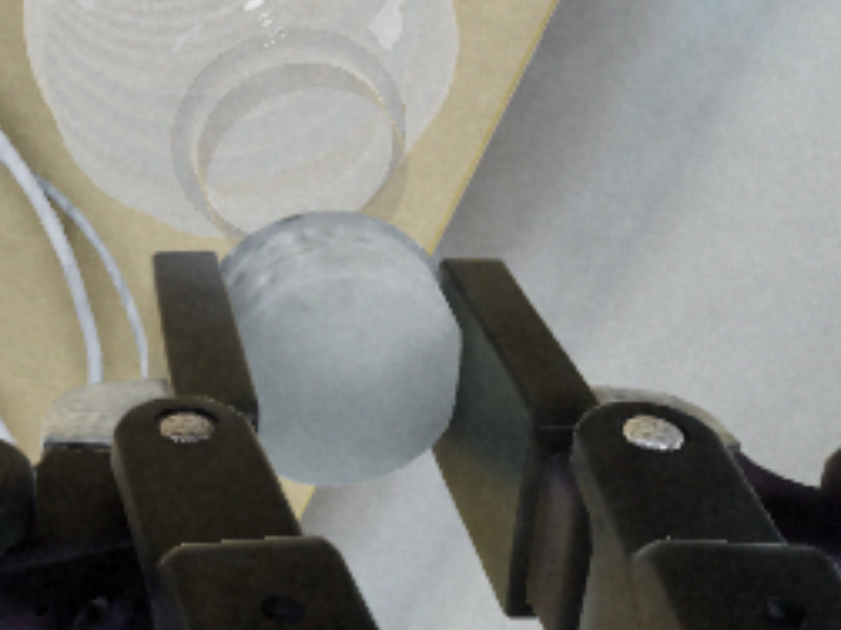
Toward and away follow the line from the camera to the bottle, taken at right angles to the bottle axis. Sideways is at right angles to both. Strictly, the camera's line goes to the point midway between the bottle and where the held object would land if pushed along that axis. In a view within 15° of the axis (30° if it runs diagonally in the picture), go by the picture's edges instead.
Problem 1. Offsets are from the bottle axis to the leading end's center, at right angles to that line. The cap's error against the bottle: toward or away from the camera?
Away

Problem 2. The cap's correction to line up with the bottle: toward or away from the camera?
Toward

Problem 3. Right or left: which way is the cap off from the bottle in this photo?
It's off to the left.

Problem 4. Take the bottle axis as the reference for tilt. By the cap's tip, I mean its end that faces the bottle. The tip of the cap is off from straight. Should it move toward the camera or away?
toward

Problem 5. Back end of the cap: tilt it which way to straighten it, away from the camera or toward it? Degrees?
Away from the camera, 8°
